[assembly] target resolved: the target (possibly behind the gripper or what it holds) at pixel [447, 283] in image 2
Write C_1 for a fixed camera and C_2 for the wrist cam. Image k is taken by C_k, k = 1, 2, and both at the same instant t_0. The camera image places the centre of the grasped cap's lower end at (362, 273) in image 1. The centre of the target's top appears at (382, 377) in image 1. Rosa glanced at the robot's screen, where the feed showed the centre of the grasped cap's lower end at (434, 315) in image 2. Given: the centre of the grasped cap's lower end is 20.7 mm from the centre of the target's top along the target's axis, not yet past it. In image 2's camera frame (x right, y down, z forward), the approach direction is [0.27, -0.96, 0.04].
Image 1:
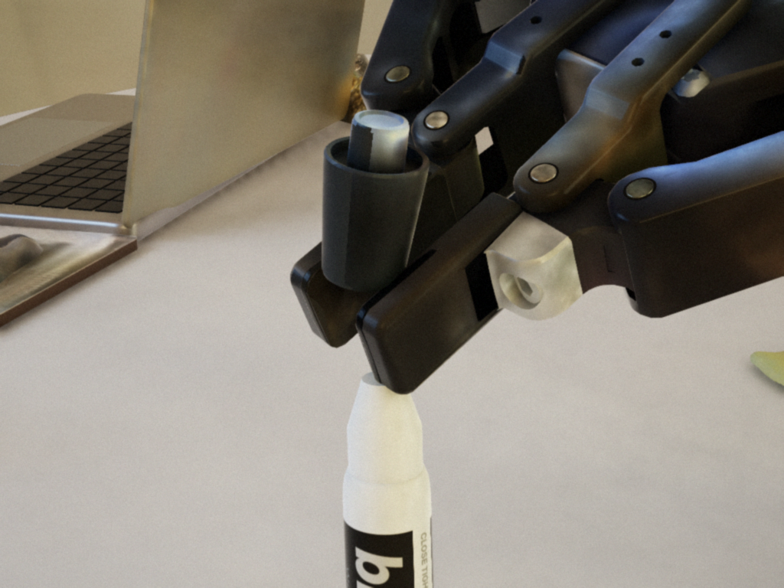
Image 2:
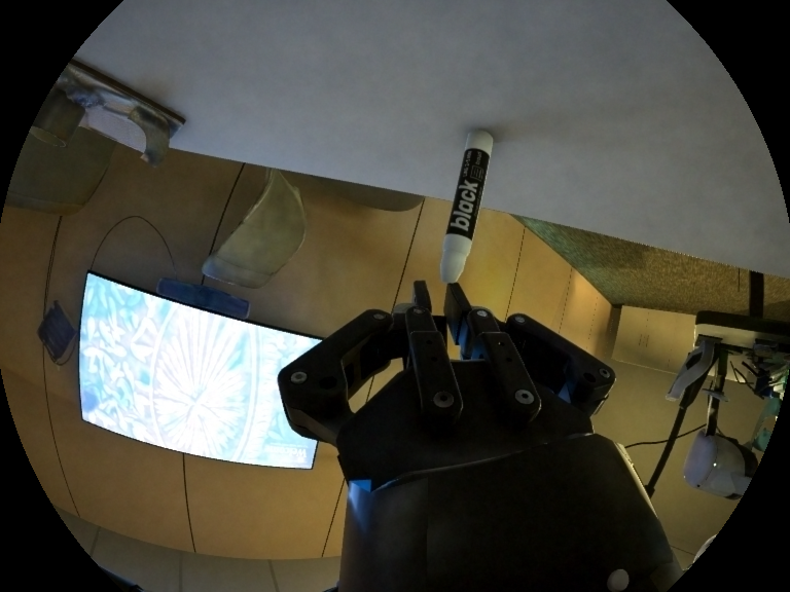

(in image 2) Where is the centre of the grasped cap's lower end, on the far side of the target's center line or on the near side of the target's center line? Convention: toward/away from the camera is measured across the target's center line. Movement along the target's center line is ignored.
far side
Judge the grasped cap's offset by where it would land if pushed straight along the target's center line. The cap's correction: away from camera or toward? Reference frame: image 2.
Toward the camera.
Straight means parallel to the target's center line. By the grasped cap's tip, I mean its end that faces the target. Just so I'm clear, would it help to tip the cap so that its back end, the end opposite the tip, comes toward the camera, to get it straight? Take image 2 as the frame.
Yes
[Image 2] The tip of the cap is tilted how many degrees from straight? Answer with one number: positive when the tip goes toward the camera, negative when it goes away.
+2°
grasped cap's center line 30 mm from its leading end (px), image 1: (380, 121)
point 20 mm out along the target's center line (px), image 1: (379, 277)
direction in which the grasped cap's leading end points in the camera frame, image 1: [-0.12, 0.88, 0.45]
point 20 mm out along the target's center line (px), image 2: (439, 315)
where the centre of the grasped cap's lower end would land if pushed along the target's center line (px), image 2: (443, 282)
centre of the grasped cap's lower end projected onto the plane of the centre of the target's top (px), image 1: (366, 377)
